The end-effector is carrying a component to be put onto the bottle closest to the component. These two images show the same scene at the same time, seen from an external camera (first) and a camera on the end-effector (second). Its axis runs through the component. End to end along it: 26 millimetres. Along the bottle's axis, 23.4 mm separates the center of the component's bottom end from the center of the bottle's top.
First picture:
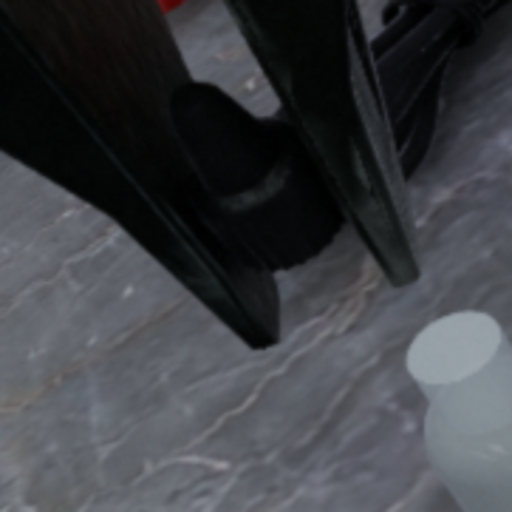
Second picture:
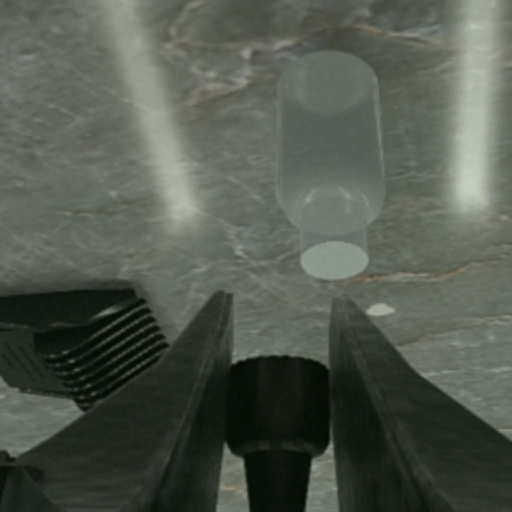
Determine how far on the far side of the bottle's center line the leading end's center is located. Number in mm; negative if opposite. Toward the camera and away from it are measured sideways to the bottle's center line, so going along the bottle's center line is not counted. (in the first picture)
7.8

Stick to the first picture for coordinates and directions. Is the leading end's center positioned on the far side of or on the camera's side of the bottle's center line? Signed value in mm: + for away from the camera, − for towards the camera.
7.8

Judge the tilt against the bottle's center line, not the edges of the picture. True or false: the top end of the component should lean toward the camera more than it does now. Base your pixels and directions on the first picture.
False

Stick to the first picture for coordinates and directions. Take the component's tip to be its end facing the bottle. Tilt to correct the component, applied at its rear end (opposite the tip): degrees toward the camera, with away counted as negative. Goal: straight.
-11°

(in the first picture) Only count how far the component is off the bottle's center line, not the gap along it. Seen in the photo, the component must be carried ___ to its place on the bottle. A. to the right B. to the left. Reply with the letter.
A

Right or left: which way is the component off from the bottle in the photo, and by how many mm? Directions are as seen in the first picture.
Left, 7.4 mm
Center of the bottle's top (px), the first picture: [452, 347]
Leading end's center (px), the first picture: [288, 219]
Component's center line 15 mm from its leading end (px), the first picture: [230, 149]
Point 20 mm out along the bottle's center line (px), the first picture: [378, 237]
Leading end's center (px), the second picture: [278, 370]
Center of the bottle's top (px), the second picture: [334, 261]
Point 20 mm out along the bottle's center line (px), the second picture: [337, 367]
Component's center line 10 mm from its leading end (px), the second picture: [277, 437]
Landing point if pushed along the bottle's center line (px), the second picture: [279, 242]
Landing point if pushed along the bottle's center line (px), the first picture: [375, 344]

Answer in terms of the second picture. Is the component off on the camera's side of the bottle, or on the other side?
the camera's side

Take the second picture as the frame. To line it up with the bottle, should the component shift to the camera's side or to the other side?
the other side
